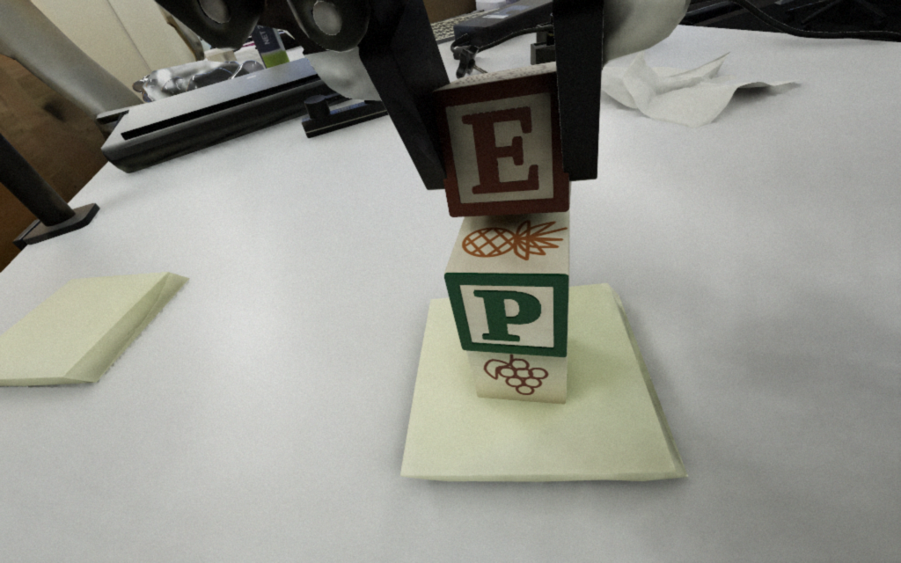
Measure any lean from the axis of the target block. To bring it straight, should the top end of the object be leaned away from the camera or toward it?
Lean it 9 degrees toward the camera.
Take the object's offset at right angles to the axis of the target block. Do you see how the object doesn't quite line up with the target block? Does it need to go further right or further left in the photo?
It needs to go further left.
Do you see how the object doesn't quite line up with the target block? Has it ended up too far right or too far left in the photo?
It's ended up too far right.
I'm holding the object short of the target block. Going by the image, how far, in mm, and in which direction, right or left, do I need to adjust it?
2.2 mm, left
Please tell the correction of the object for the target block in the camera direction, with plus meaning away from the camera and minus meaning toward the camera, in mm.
-13.1 mm
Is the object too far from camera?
Yes
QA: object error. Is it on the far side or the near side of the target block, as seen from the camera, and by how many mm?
Far side, 13.1 mm
